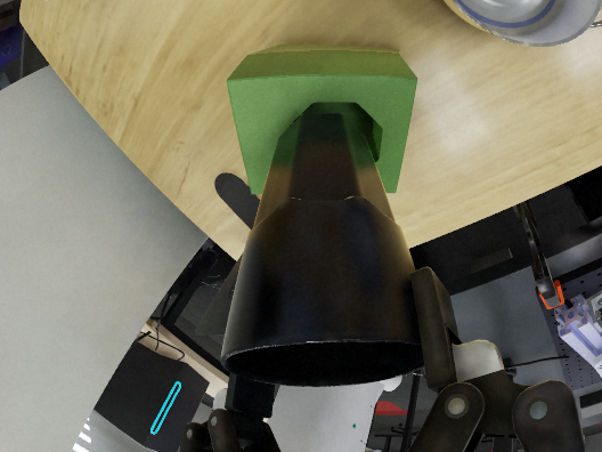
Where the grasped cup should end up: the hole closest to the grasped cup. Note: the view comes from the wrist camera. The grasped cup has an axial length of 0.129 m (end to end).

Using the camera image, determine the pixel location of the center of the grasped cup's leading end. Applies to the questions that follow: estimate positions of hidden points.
(321, 149)
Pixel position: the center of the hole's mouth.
(334, 144)
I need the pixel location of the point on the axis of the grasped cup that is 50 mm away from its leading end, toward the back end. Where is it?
(324, 207)
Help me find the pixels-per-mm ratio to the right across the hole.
1.6
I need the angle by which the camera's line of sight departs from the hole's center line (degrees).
33 degrees
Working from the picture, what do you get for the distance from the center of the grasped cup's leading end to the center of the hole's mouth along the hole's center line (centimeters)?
0.45 cm
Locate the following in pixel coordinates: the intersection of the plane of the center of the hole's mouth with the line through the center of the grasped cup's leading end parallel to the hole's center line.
(321, 145)
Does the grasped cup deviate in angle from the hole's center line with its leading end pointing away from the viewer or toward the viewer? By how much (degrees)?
Toward, 1 degree
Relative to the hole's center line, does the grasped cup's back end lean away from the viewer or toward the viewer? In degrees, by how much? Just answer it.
Away, 1 degree
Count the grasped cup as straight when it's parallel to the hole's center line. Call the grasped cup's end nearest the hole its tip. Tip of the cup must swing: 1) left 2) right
2
